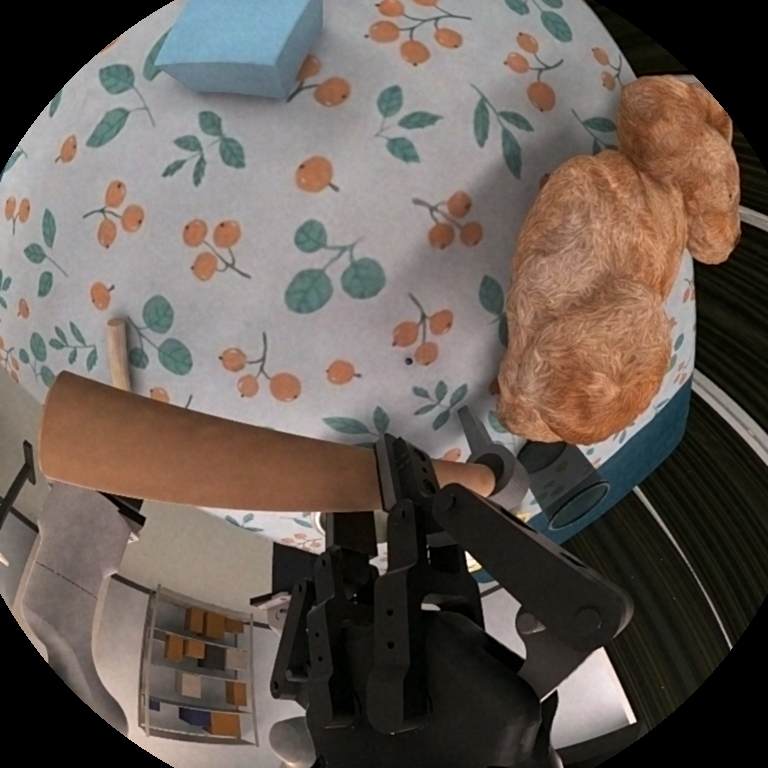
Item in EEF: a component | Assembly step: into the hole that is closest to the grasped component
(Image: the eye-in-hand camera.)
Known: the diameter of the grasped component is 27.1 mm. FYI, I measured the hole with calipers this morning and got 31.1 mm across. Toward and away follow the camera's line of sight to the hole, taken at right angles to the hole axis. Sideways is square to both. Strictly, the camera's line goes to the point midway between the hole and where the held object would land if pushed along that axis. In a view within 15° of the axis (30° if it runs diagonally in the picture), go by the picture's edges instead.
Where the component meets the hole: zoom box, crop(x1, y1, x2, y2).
crop(380, 410, 530, 560)
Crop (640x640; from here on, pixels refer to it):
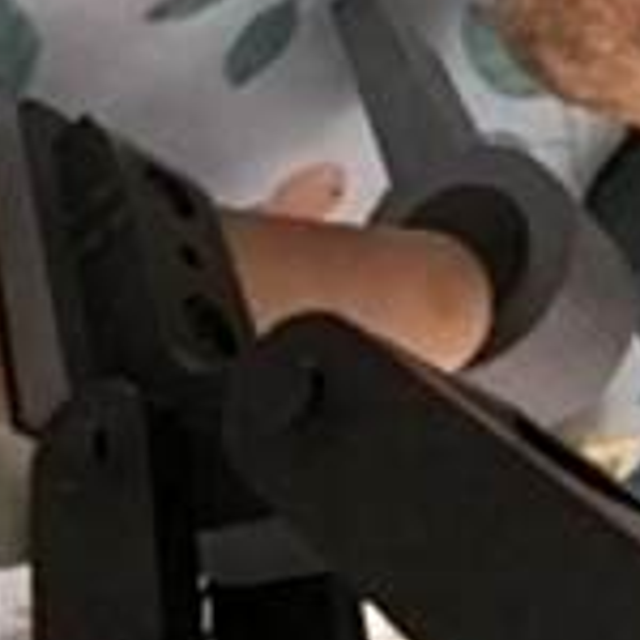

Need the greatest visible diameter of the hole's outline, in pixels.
162

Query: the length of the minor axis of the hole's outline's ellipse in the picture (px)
130

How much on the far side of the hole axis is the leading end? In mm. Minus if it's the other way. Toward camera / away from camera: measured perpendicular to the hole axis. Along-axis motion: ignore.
-8.5

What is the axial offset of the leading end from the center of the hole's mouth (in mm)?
10.6

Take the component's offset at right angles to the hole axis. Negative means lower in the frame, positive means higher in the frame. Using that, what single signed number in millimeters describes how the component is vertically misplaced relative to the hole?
-11.3 mm

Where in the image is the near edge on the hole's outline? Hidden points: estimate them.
[509, 298]

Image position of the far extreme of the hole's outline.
[407, 216]

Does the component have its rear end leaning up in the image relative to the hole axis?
no

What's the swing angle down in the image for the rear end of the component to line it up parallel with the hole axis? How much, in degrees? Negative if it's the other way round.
-13

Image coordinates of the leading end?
[422, 306]

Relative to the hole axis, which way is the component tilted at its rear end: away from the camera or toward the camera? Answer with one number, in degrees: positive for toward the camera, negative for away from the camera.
16

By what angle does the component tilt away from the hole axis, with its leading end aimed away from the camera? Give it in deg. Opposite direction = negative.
16

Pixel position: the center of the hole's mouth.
[456, 256]

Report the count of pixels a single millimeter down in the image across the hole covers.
5.2

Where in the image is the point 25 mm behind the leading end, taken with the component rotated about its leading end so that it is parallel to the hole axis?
[360, 256]

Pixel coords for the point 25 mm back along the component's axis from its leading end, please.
[367, 307]

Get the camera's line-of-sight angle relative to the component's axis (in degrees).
22

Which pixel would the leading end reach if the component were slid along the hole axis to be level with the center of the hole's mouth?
[446, 324]

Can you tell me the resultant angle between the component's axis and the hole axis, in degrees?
21
